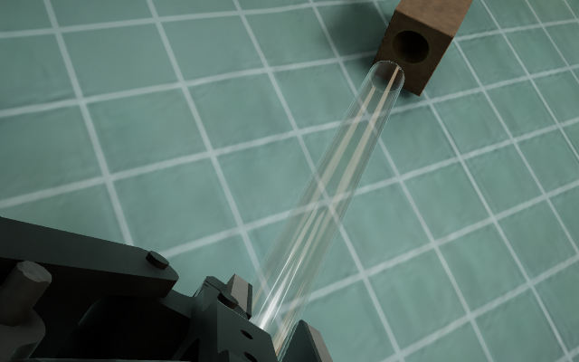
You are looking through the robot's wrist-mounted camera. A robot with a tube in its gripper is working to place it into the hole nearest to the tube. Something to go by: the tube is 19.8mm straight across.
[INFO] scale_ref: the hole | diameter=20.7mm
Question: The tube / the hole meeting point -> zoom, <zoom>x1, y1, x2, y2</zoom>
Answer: <zoom>250, 0, 450, 200</zoom>
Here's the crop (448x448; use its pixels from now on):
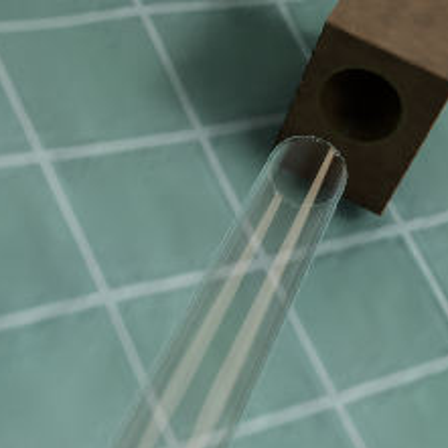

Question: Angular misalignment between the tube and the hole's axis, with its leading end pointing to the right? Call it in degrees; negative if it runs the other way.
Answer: -2

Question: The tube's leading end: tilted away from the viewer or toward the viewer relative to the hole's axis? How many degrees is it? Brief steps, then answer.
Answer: Leading end at (306, 172)
50 mm back along its center line: (252, 280)
If it were straight, that would be at (225, 309)
The difference has a component of 33.9 px toward the viewer
At about 2.98 px/mm, that's 33.9 / 2.98 = 11.4 mm
Its back end leans asin(11.4 / 50) = 13° that way, so its leading end points away from the viewer
=> 13° away

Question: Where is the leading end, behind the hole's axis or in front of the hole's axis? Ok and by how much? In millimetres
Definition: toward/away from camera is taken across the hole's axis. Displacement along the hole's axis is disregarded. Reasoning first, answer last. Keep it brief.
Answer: Leading end at (306, 172), hole at (360, 106)
Gap along the axis ≈ 14.4 mm
Pushed straight in, it lands at (327, 137)
Its miss has a component of 43.3 px away from the viewer
Scale that way ≈ 3.27 px/mm
Offset = 43.3 / 3.27 = 13.2 mm
=> 13.2 mm behind
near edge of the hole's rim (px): (378, 74)
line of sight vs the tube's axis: 30°
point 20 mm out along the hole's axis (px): (331, 156)
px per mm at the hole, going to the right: 4.1
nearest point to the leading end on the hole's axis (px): (339, 141)
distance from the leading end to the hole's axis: 13.6 mm
